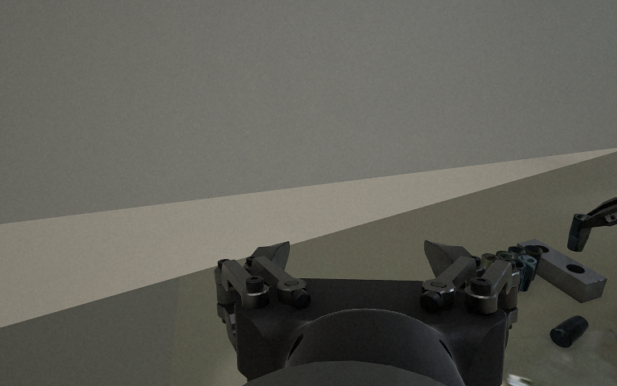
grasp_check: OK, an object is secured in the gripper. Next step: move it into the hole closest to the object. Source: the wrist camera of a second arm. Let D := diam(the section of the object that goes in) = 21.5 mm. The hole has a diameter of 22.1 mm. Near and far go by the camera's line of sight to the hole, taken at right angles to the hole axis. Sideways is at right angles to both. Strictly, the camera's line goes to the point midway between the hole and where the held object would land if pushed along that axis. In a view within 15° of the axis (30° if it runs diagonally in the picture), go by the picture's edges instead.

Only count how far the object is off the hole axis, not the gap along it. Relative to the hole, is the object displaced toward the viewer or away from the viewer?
Away from the viewer

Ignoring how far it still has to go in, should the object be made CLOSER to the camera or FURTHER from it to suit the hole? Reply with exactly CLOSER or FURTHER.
CLOSER

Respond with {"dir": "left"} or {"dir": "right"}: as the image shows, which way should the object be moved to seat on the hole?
{"dir": "right"}

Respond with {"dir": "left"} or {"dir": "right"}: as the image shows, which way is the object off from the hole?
{"dir": "left"}
